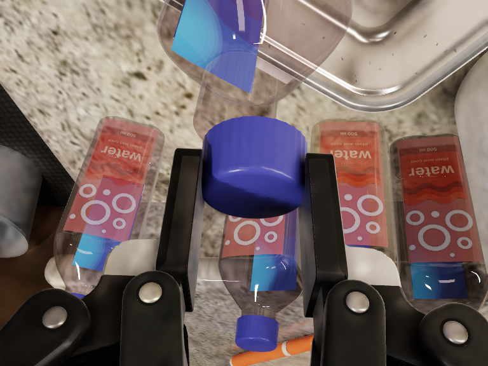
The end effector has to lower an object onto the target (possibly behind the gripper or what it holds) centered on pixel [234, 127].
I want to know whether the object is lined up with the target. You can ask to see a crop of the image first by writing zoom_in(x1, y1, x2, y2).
zoom_in(110, 50, 350, 290)
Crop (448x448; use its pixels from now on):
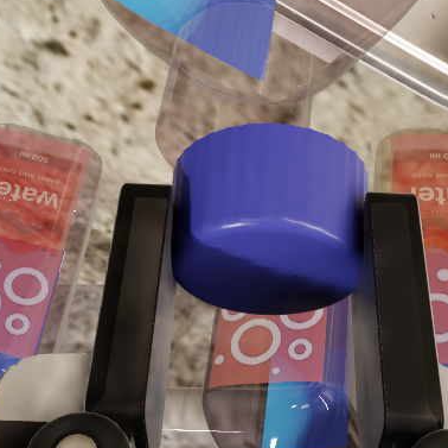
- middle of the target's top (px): [231, 144]
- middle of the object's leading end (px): [270, 182]
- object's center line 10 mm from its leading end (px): [268, 237]
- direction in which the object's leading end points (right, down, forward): [0.04, -0.87, 0.49]
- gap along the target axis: 8.9 mm
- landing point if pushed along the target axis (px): [275, 141]
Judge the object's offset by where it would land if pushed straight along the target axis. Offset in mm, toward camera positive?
2.4 mm
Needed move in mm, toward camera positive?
-2.4 mm
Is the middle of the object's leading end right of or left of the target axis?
right
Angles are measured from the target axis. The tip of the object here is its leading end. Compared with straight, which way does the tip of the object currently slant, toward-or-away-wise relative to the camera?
Toward the camera
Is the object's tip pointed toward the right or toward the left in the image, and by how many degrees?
Toward the left, 4°
